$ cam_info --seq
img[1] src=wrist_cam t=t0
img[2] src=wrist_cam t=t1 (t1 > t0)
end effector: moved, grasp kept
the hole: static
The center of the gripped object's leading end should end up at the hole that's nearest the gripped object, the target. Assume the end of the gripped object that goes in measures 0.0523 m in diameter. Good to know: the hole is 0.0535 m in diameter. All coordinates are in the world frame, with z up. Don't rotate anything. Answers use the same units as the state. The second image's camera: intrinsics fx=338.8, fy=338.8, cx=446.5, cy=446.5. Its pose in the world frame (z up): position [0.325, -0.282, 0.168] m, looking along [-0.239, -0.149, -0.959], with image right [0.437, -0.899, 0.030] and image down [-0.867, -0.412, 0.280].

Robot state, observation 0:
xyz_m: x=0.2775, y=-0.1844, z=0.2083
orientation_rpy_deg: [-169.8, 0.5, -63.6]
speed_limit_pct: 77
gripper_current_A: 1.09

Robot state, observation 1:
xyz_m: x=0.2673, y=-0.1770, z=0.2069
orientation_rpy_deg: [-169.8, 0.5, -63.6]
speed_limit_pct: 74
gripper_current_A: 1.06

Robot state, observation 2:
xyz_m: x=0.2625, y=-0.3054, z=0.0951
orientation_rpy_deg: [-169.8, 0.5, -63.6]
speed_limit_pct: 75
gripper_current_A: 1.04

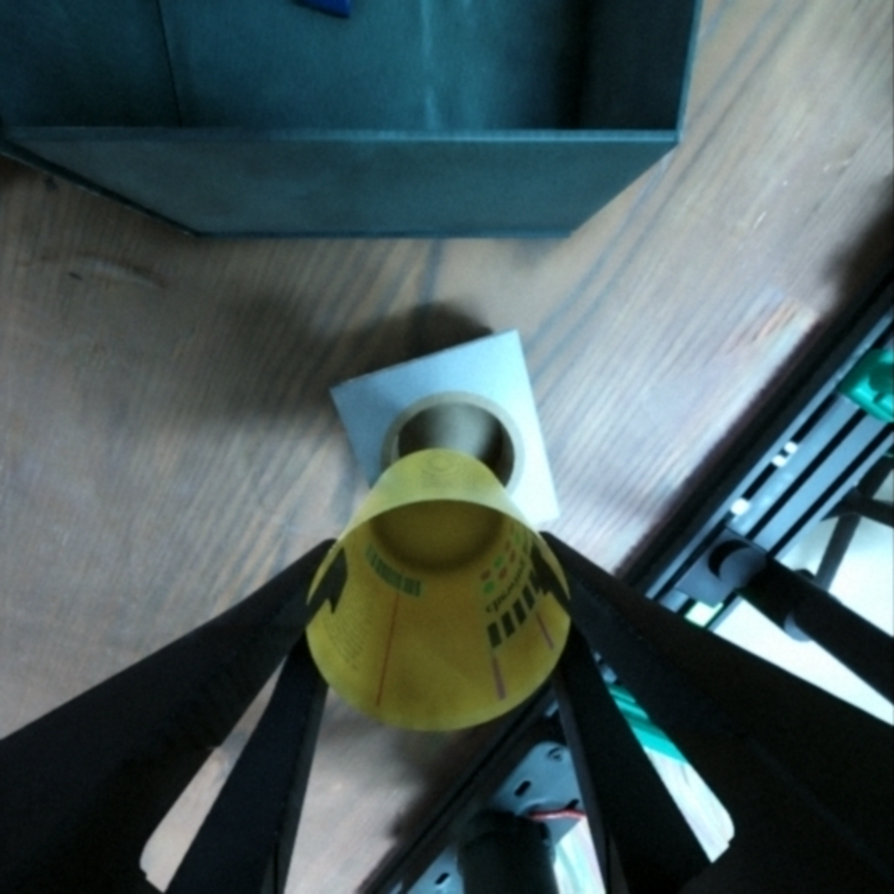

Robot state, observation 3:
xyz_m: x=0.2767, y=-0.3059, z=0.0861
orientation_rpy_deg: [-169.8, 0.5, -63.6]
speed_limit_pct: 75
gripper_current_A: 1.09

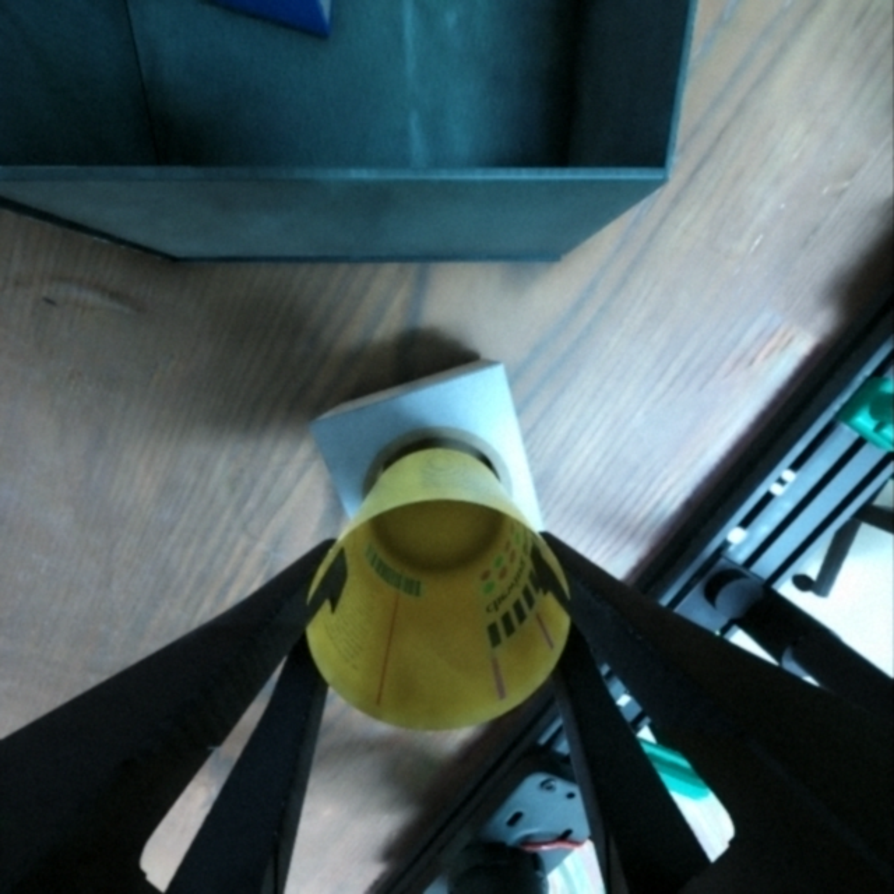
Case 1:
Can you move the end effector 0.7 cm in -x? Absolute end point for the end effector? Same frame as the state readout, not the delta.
x=0.2697, y=-0.3059, z=0.0861
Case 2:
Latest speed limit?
75%
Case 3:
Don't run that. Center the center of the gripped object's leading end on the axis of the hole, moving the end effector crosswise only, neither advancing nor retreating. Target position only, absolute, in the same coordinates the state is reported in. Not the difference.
x=0.2773, y=-0.3060, z=0.0861
